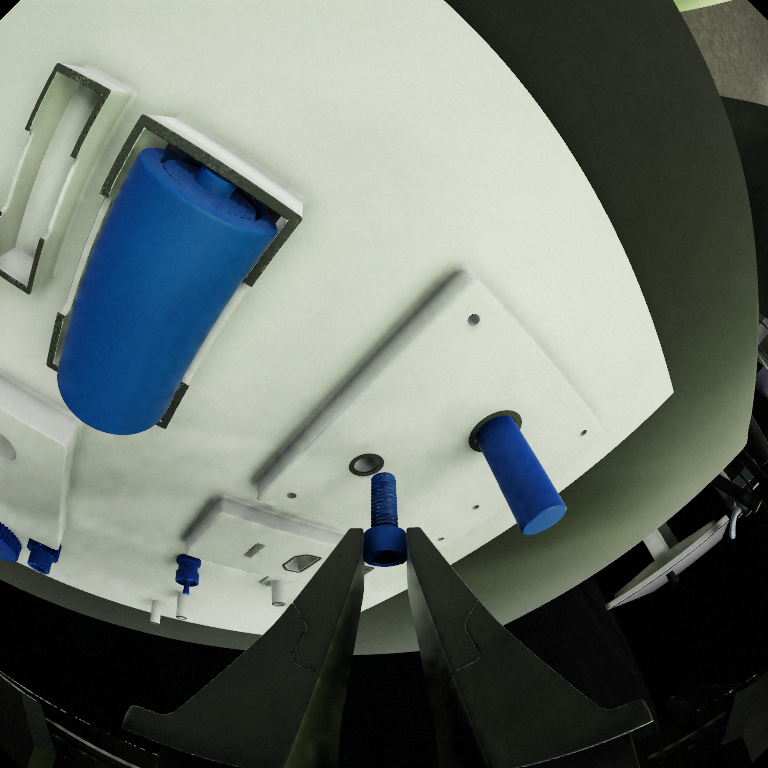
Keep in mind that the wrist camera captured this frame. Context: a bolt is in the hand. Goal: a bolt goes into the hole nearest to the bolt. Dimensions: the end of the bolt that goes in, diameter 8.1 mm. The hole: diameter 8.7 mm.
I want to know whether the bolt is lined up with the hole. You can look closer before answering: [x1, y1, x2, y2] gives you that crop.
[310, 380, 510, 580]
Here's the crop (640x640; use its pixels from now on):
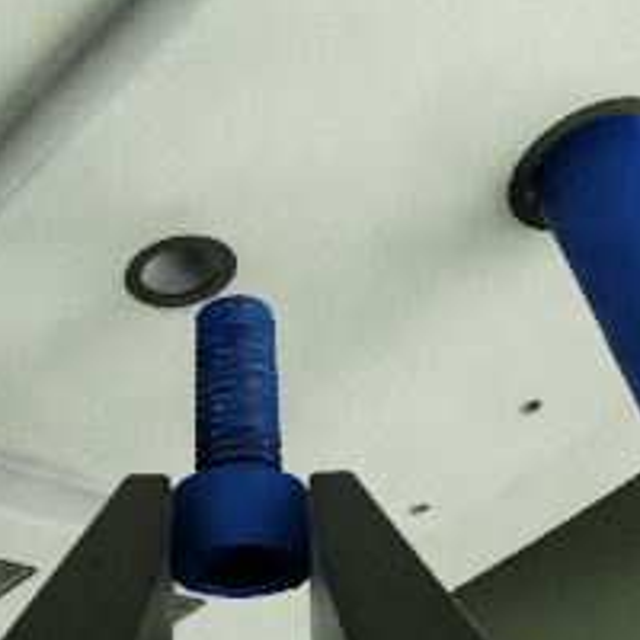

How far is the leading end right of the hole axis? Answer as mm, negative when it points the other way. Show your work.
Leading end at (235, 318), hole at (180, 273)
Gap along the axis ≈ 11.3 mm
Pushed straight in, it lands at (214, 236)
Its miss has a component of 41.1 px right
Scale that way ≈ 9.13 px/mm
Offset = 41.1 / 9.13 = 4.5 mm
=> 4.5

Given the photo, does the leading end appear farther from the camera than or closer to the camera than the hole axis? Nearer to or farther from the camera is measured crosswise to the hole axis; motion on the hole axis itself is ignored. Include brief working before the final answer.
Leading end at (235, 318), hole at (180, 273)
Gap along the axis ≈ 11.3 mm
Pushed straight in, it lands at (214, 236)
Its miss has a component of 28.0 px closer to the camera
Scale that way ≈ 5.73 px/mm
Offset = 28.0 / 5.73 = 4.9 mm
=> closer

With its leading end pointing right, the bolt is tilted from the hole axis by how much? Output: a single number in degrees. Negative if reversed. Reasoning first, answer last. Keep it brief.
Leading end at (235, 318)
20 mm back along its center line: (239, 492)
If it were straight, that would be at (278, 487)
The difference has a component of 39.3 px left
At about 10.97 px/mm, that's 39.3 / 10.97 = 3.6 mm
Its rear end leans asin(3.6 / 20) = 10° that way, so its leading end points right
=> 10

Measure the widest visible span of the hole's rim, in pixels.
79 px

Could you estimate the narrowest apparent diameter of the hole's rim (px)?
49 px

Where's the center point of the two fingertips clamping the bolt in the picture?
(241, 495)

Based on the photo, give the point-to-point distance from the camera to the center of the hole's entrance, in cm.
13.1 cm

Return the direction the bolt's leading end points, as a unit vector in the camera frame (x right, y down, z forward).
[-0.02, -0.63, 0.78]
